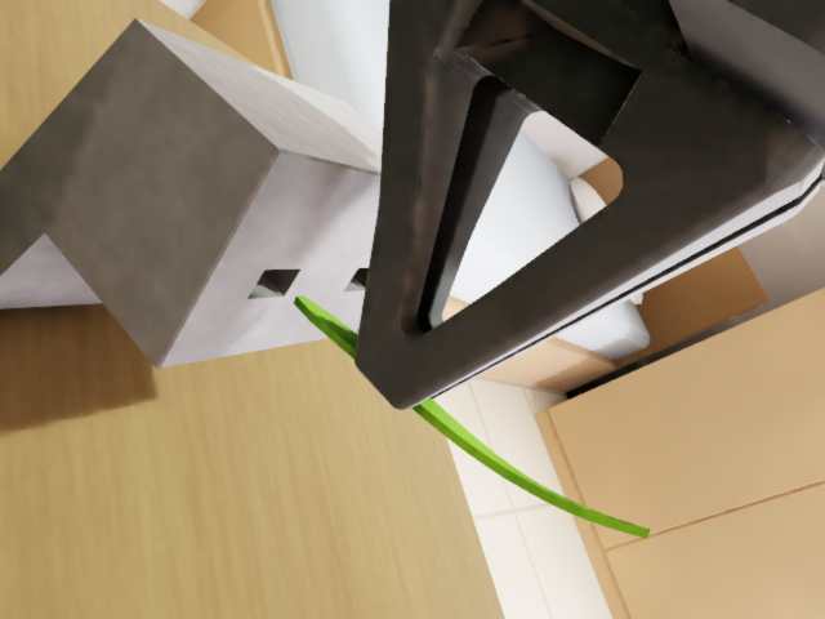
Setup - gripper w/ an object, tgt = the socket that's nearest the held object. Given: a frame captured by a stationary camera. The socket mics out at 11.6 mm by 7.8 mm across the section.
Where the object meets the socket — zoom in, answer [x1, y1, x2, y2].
[230, 210, 400, 380]
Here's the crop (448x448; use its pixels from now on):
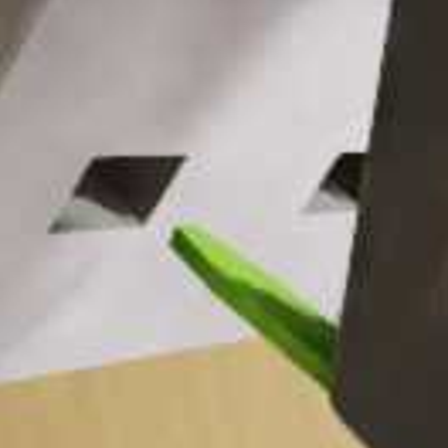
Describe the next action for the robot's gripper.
Tilt the object's back end 6° to the left and 4° further from the camera, pivoting on its leading end. Turn it 2° clockwise, as seen from its back end. Shift the object 5.2 mm nearer to the camera. Then guide it straight in.
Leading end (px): (179, 234)
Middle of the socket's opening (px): (119, 193)
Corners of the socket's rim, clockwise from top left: (93, 156), (188, 155), (144, 226), (47, 234)
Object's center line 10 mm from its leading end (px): (262, 301)
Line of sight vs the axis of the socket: 61°
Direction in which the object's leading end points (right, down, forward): [-0.74, -0.55, 0.38]
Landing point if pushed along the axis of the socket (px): (152, 205)
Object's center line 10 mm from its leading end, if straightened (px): (257, 312)
